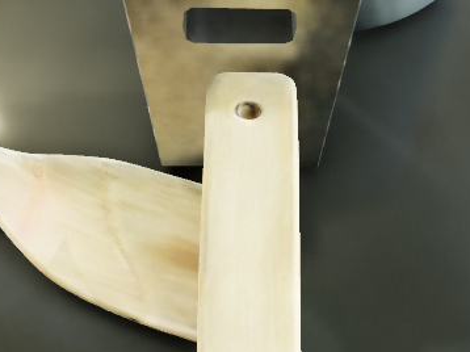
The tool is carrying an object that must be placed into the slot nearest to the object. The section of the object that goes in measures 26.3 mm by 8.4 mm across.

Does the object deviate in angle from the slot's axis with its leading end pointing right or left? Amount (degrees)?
right, 1 degree
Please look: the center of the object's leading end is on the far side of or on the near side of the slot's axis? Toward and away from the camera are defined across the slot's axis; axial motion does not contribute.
far side
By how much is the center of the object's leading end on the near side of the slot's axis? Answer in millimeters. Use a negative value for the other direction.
-15.1
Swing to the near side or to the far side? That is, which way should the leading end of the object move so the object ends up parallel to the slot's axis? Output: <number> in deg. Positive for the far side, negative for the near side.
-11
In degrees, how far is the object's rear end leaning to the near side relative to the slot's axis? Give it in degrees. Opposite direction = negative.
11
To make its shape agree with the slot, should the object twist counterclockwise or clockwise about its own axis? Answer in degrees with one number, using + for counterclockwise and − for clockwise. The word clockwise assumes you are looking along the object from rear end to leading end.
-1
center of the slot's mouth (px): (239, 26)
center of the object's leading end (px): (251, 79)
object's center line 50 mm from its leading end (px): (250, 218)
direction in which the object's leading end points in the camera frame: [0.00, -0.89, 0.45]
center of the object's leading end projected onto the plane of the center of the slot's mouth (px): (251, 64)
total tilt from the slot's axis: 11 degrees
